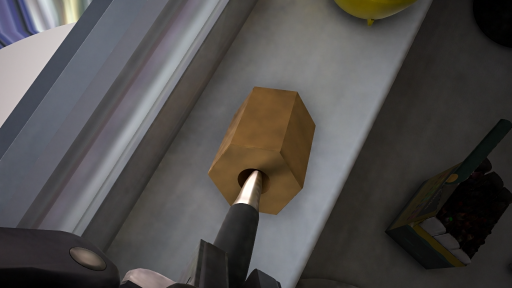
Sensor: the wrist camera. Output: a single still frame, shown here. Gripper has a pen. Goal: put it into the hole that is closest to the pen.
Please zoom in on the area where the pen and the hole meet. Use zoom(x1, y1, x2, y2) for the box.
zoom(200, 130, 320, 250)
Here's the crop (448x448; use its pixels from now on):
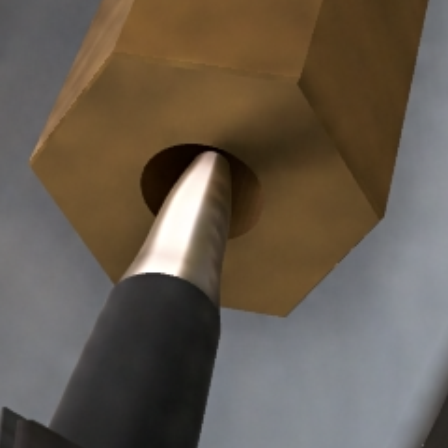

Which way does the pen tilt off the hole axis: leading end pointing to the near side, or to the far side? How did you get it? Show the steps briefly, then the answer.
If it were straight, the pen would be seen about 42° from end-on
It's seen about 35° from end-on
Its tail end leans 42 - 35 = 7° to the near side, so its leading end points to the far side
So: Far side

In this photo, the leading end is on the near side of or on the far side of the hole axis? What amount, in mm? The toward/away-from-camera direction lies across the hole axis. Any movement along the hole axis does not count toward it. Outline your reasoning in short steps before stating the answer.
Leading end at [212, 165], hole at [202, 193]
Gap along the axis ≈ 1.2 mm
Pushed straight in, it lands at [214, 157]
Its miss has a component of 37.9 px to the near side
Scale that way ≈ 7.69 px/mm
Offset = 37.9 / 7.69 = 4.9 mm
So: 4.9 mm to the near side
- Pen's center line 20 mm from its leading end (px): [170, 294]
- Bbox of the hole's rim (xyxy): [140, 143, 264, 240]
